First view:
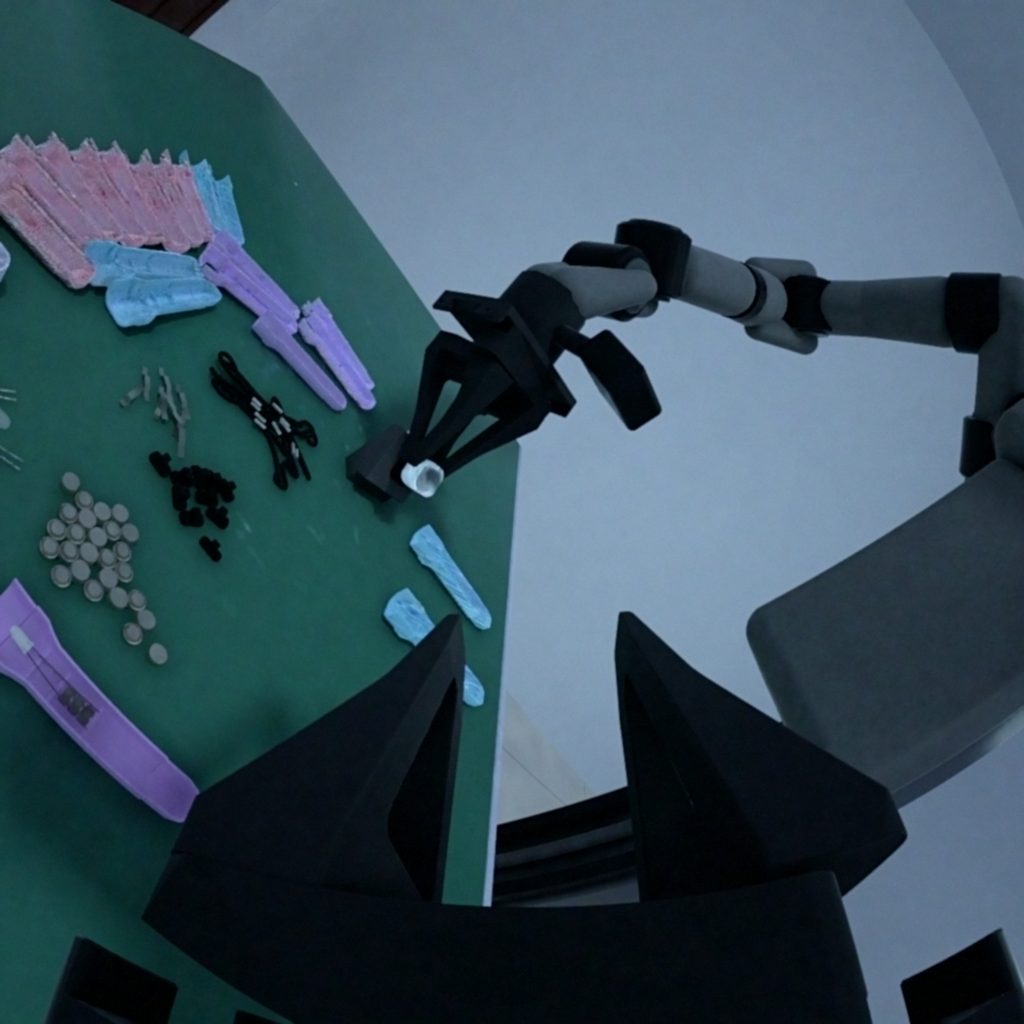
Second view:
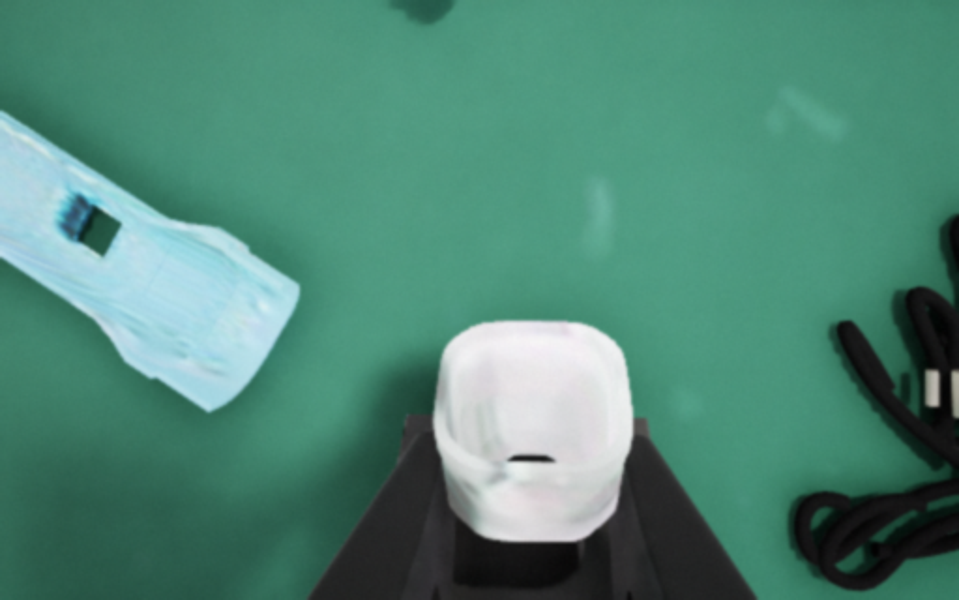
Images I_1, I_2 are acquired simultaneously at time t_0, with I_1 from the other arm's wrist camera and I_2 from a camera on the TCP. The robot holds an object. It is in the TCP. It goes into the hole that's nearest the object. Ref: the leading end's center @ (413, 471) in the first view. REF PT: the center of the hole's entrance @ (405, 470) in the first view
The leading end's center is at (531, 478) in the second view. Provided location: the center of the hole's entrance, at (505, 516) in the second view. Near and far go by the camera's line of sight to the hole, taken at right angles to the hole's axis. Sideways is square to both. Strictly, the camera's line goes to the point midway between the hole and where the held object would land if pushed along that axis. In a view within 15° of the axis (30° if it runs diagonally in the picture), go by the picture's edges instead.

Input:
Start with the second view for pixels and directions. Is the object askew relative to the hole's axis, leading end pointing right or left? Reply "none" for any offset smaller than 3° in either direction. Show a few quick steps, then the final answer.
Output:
Leading end at (531, 478)
10 mm back along its center line: (532, 427)
If it were straight, that would be at (532, 418)
The difference has a component of 0.5 px left
At about 9.15 px/mm, that's 0.5 / 9.15 = 0.1 mm
Its back end leans asin(0.1 / 10) = 1° that way, so its leading end points right
Answer: none
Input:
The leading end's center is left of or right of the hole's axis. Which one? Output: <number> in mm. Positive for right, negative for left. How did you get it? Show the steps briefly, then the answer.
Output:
Leading end at (531, 478), hole at (505, 516)
Gap along the axis ≈ 10.9 mm
Pushed straight in, it lands at (530, 535)
Its miss has a component of 25.8 px right
Scale that way ≈ 7.73 px/mm
Offset = 25.8 / 7.73 = 3.3 mm
Answer: 3.3
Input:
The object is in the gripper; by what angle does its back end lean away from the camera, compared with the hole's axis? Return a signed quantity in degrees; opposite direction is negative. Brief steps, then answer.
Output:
If it were straight, the object would be seen about 40° from end-on
It's seen about 33° from end-on
Its back end leans 40 - 33 = 7° toward the camera, so its leading end points away from the camera
Answer: -7
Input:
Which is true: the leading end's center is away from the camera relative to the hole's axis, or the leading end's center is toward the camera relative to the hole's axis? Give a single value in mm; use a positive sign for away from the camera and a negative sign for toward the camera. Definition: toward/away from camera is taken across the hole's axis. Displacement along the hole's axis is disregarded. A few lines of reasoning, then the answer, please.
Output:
The second view: leading end at (531, 478), hole at (505, 516)
The first view: leading end at (413, 471), hole at (405, 470)
Let g be the gap along the axis, d the offset away from the second view's camera, and s the offset to the right in the second view
s ≈ 3.3 mm
In the second view it looks 4.3 mm out along the axis: 0.61 g + 0.8 d - 0.02 s = 4.3
In the first view it looks -2.7 mm across the axis (down is positive): 1.0 d + 0.04 s = -2.7
Solving: g = 10.9 mm, d = -2.8 mm
Answer: -2.8
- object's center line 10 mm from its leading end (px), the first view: (422, 476)
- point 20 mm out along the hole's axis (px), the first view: (421, 483)
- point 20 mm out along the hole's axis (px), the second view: (502, 406)
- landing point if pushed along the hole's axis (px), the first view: (404, 464)
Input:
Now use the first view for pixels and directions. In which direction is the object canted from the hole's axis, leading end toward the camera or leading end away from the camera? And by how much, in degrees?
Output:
0°
